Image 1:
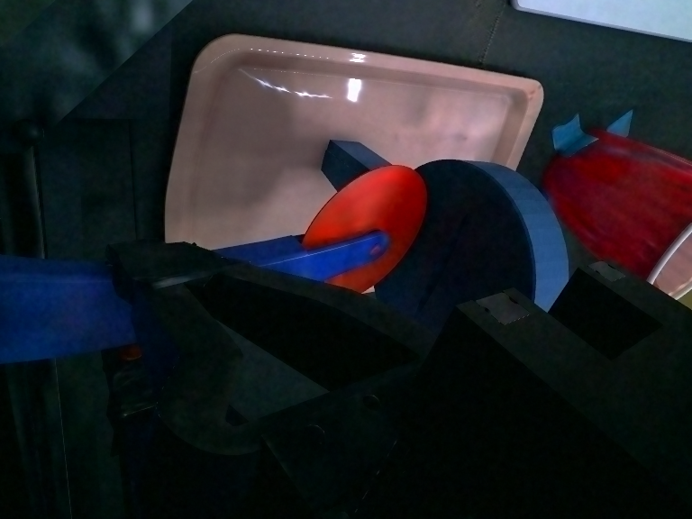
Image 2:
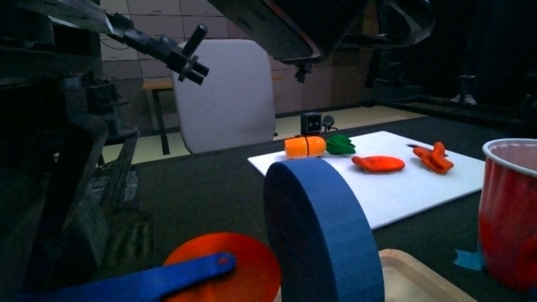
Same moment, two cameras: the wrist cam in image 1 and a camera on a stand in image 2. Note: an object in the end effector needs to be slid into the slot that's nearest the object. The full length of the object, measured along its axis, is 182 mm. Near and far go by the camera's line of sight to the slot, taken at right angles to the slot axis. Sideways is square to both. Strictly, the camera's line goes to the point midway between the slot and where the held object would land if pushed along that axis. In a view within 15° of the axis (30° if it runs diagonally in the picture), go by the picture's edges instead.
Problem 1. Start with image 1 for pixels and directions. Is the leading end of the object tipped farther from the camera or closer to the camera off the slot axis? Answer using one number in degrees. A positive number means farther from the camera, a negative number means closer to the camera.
6
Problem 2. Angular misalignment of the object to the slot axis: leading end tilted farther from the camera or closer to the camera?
Farther
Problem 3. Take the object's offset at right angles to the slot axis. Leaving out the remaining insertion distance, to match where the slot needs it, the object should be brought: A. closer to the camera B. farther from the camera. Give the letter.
A
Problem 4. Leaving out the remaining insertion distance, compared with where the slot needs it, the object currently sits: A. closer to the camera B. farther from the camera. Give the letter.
B
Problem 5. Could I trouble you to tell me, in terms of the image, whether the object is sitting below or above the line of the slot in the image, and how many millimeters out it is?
Above, 16.8 mm
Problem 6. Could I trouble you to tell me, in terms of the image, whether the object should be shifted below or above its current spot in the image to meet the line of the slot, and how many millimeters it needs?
Below, 16.8 mm
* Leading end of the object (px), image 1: [418, 230]
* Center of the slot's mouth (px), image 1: [438, 271]
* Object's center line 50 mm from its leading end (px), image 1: [321, 245]
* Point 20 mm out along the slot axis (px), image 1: [400, 275]
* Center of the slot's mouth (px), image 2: [288, 248]
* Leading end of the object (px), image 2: [277, 260]
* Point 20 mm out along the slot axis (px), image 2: [249, 258]
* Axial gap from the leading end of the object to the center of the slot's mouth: 3.2 mm
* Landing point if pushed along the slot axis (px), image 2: [282, 259]
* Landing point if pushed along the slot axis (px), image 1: [424, 229]
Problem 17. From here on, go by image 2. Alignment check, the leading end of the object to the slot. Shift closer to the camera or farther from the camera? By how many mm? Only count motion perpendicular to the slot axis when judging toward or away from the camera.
Closer, 17.4 mm
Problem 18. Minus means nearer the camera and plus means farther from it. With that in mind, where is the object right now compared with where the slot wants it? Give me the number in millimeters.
+17.4 mm
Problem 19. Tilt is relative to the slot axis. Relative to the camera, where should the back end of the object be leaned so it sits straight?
Away from the camera
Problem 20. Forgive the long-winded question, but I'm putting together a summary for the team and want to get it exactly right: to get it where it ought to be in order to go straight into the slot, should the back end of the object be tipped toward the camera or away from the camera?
Away
